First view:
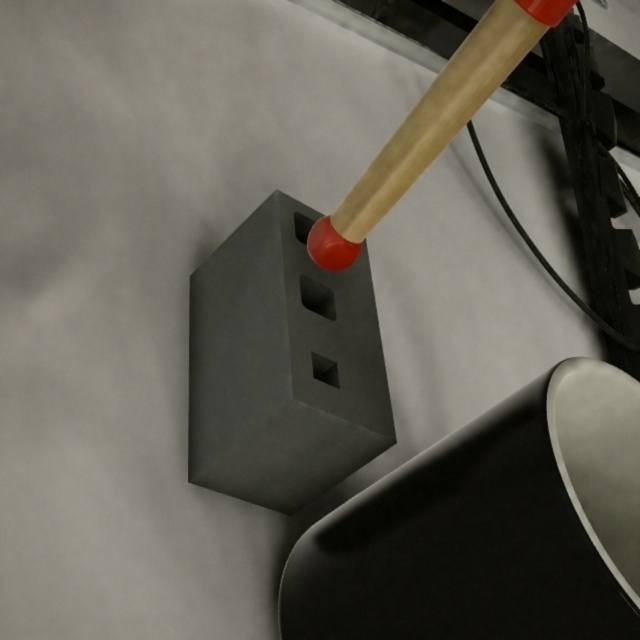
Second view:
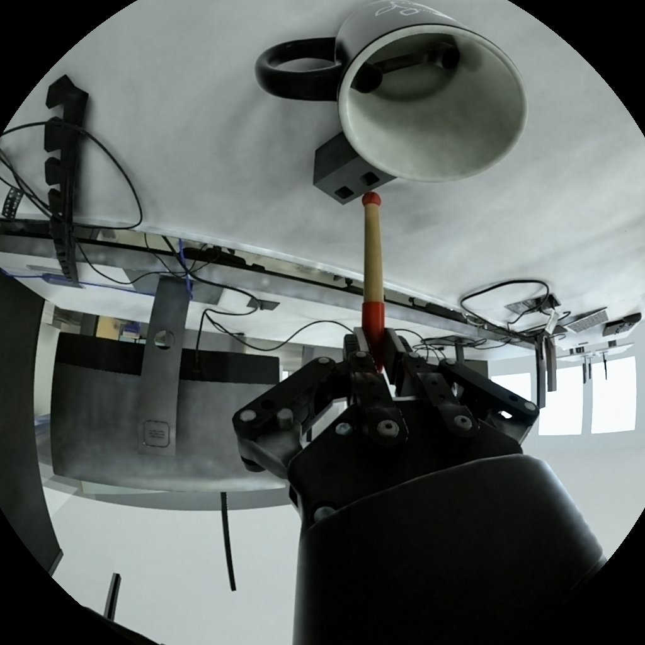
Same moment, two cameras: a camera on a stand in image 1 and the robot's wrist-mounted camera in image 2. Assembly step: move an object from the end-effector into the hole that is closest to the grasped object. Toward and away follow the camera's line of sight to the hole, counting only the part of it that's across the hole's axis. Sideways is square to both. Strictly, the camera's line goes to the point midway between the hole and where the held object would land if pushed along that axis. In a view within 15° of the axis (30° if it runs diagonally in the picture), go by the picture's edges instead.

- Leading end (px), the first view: (321,258)
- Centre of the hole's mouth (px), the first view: (317,297)
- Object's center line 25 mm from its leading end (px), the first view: (374,195)
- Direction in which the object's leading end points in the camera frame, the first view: [-0.55, 0.64, 0.53]
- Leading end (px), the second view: (371,194)
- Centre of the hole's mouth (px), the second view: (369,179)
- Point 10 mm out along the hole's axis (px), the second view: (370,187)
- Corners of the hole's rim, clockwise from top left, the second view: (357,178), (370,170), (380,180), (367,186)
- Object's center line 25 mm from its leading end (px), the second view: (372,221)
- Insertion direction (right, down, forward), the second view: [0.03, -0.97, 0.23]
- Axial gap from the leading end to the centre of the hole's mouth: 10.0 mm
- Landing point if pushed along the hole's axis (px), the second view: (370,185)
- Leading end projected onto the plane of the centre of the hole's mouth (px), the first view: (299,278)
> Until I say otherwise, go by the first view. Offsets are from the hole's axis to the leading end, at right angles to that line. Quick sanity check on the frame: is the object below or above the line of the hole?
Above
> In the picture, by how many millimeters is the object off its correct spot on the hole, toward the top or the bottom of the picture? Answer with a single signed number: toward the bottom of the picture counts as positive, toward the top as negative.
-7.5 mm
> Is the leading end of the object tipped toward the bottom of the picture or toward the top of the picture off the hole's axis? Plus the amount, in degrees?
Down, 7.5 degrees
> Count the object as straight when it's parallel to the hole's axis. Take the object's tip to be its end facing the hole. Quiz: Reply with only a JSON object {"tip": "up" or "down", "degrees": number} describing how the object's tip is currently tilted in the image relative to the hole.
{"tip": "down", "degrees": 7.5}
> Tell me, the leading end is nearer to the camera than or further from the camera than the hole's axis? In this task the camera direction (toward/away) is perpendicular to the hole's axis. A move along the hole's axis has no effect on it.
Nearer
